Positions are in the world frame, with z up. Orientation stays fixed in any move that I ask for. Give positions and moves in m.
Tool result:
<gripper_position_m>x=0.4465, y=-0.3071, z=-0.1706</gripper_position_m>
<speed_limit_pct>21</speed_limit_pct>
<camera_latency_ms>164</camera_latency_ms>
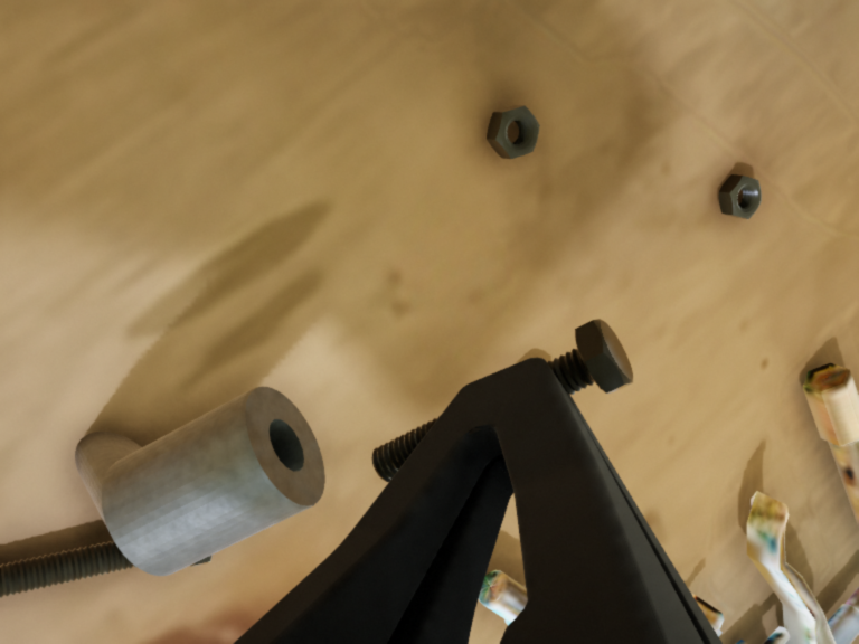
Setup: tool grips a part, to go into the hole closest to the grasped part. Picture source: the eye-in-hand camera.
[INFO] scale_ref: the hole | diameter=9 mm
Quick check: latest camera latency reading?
164 ms

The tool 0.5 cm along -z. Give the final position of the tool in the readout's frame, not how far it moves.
x=0.4465, y=-0.3071, z=-0.1756
